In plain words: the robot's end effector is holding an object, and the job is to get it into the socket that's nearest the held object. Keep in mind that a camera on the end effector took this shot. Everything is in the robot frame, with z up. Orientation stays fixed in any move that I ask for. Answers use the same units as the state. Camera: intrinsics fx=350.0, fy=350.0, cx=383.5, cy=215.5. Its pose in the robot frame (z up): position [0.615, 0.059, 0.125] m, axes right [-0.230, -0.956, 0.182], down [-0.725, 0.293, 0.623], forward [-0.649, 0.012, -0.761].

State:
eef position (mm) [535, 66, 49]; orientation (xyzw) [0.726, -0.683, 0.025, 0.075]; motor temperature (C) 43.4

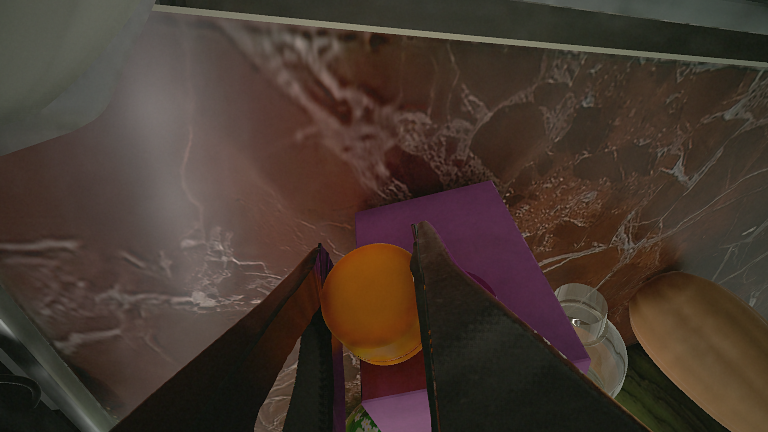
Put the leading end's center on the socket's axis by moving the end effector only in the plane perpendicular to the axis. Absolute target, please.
[535, 47, 48]
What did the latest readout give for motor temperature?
43.4 C
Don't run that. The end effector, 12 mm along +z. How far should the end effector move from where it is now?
[0, 0, 12]
